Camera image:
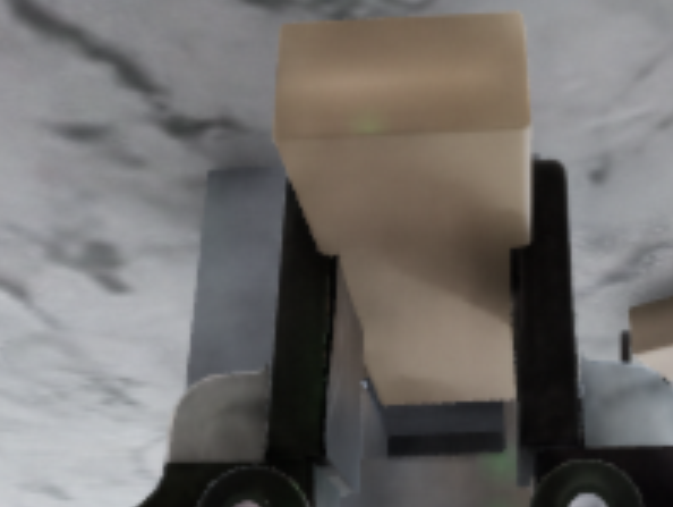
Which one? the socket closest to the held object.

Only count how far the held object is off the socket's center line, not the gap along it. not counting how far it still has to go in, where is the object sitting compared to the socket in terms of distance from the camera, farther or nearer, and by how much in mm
farther, 3 mm

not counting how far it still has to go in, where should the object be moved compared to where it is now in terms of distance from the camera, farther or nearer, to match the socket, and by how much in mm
nearer, 3 mm

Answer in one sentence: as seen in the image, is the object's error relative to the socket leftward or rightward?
Its error is rightward.
